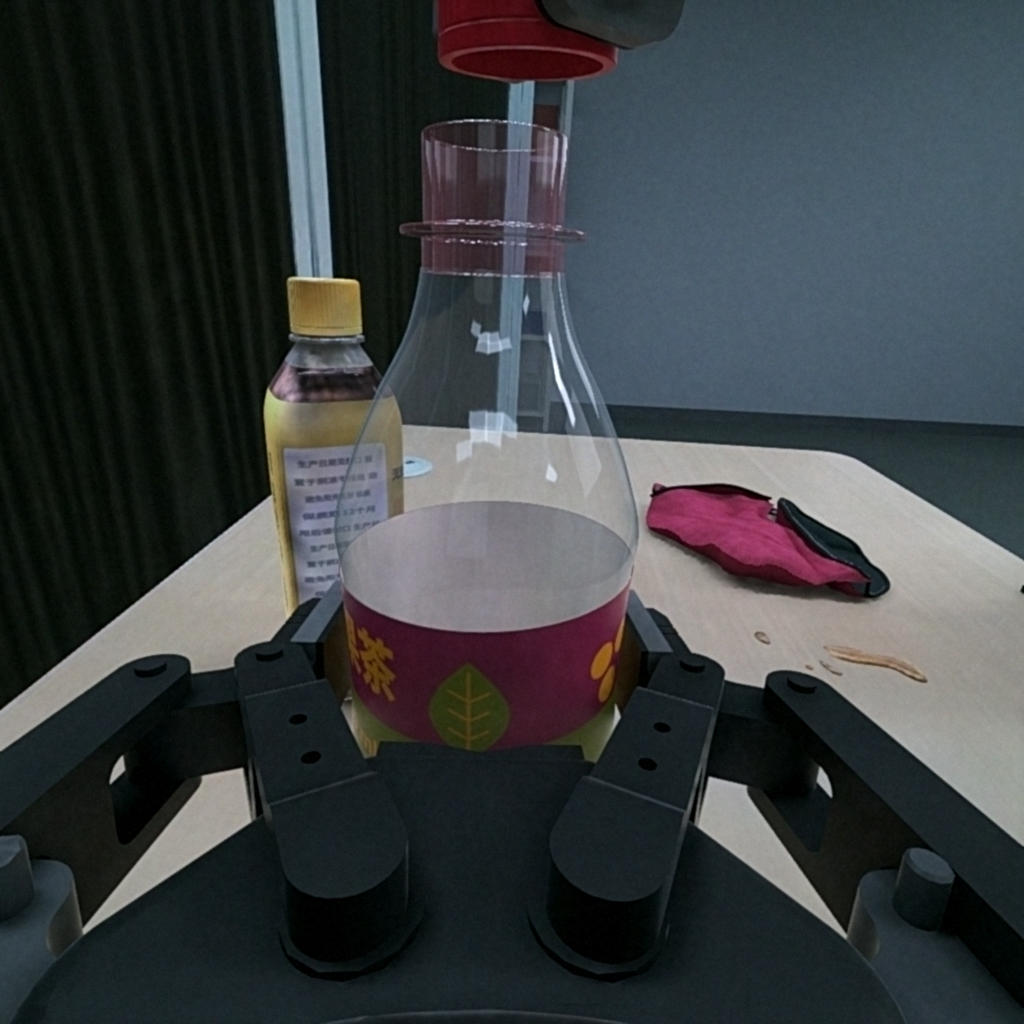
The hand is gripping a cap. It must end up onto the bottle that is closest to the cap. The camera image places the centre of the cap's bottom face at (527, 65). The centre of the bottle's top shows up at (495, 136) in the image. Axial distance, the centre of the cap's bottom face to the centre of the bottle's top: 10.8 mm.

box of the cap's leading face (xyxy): [438, 45, 616, 81]
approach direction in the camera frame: [-0.05, 0.92, 0.38]
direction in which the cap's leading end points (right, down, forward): [-0.03, 0.88, 0.48]
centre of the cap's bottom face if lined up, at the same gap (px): (498, 58)
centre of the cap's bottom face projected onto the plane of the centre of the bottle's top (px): (523, 141)

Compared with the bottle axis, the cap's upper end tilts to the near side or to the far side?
near side

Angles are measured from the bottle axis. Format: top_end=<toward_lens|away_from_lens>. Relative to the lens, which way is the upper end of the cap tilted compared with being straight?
top_end=toward_lens

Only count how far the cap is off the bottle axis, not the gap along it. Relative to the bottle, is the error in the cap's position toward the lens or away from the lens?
Away from the lens

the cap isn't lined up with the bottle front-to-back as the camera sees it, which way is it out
back, away from the camera
